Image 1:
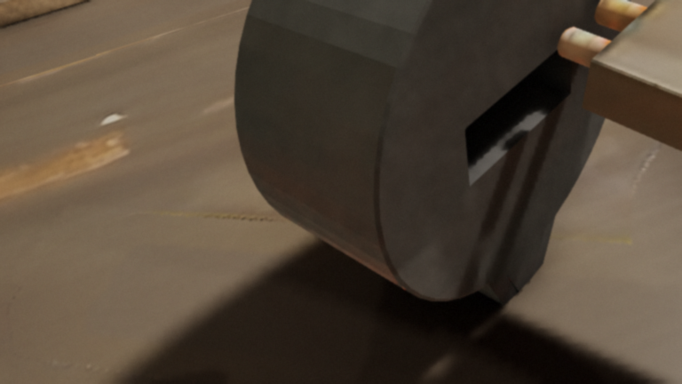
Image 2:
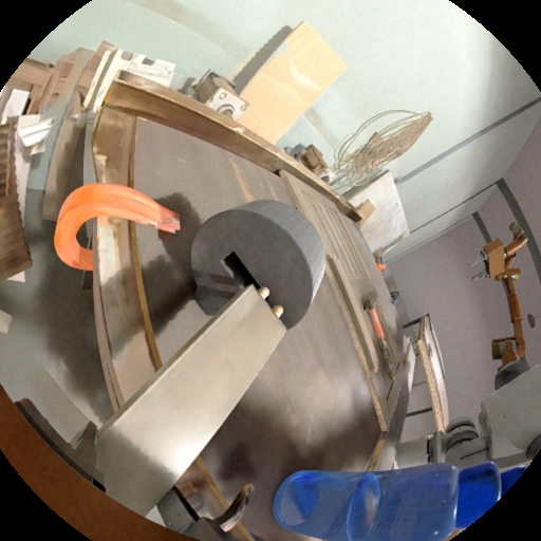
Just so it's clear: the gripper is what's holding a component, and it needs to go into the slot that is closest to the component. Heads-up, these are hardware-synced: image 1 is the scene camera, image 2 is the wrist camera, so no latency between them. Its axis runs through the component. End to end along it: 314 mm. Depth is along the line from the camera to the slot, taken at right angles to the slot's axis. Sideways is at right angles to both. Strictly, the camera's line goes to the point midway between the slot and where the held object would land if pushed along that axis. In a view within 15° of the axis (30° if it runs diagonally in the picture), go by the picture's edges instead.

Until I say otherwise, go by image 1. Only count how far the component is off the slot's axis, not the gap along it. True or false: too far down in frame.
False

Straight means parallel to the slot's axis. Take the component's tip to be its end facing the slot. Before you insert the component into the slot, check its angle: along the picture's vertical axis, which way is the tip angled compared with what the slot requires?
Up

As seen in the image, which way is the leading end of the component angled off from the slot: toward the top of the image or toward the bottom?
top

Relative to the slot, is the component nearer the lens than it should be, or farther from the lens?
Farther

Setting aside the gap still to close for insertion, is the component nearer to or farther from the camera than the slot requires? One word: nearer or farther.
farther

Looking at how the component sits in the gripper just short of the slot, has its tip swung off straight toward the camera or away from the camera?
Its tip has swung 5° toward the camera.
